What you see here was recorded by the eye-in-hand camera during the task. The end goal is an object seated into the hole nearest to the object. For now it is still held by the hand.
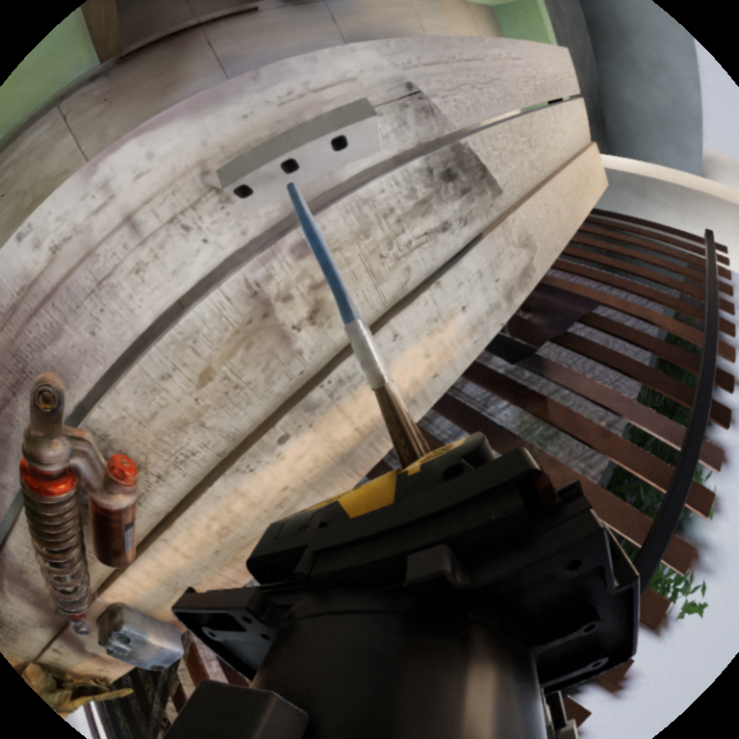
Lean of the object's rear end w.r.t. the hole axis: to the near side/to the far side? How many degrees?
12° to the near side
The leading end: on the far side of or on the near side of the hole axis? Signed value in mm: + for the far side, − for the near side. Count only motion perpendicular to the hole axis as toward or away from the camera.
2.8
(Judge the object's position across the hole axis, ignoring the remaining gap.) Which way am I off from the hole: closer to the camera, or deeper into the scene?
Deeper into the scene.
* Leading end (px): (289, 183)
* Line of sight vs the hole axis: 56°
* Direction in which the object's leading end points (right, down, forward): [-0.41, -0.90, 0.11]
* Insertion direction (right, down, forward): [-0.40, -0.91, -0.09]
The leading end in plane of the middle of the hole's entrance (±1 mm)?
No
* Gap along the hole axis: 10.6 mm
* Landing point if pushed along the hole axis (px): (284, 171)
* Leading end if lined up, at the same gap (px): (295, 178)
